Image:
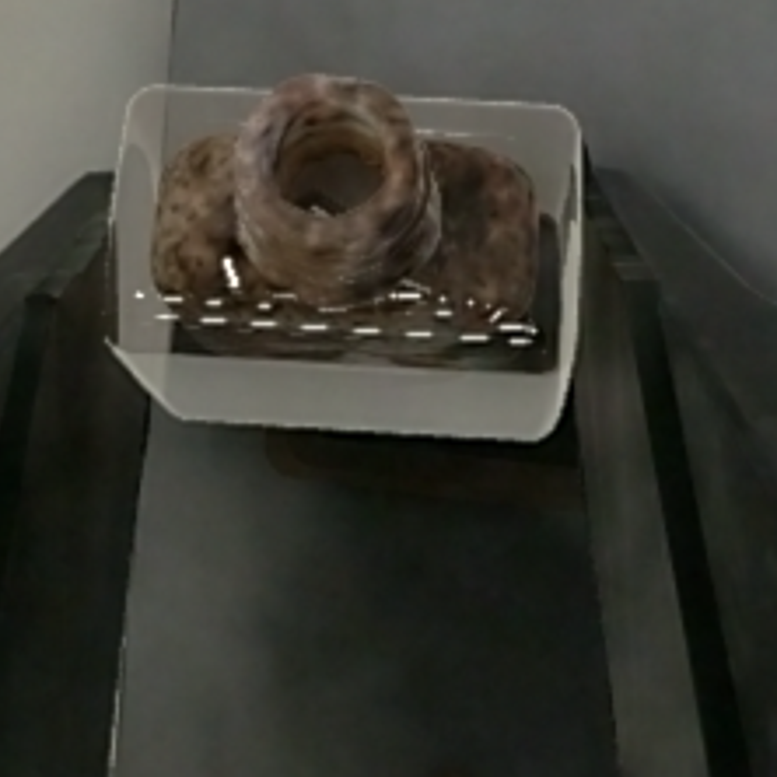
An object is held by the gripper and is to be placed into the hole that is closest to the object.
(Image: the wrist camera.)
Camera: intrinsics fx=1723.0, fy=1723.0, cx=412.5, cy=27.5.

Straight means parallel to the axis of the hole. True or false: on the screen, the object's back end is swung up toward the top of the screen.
True
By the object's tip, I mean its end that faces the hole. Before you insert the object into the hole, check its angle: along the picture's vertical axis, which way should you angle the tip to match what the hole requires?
Up
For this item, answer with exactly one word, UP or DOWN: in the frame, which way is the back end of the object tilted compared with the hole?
UP
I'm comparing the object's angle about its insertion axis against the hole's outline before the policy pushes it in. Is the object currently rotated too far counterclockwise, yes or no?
Yes.
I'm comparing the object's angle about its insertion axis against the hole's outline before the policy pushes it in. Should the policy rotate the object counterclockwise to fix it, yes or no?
No.
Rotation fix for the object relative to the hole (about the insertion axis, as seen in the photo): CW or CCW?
CW
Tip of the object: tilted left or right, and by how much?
Left by 6°
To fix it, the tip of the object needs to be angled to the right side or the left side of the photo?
It needs to be angled to the right side.
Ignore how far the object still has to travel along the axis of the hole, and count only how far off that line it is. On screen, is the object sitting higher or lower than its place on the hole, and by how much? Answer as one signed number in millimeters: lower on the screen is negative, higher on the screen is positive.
+5.4 mm
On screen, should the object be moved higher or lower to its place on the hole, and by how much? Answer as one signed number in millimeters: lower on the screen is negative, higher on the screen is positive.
-5.4 mm
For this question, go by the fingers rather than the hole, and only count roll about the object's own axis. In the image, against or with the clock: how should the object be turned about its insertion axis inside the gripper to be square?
against the clock
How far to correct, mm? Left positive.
-10.0 mm
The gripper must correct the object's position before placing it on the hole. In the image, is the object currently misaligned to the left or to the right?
To the left
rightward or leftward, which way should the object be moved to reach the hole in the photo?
rightward
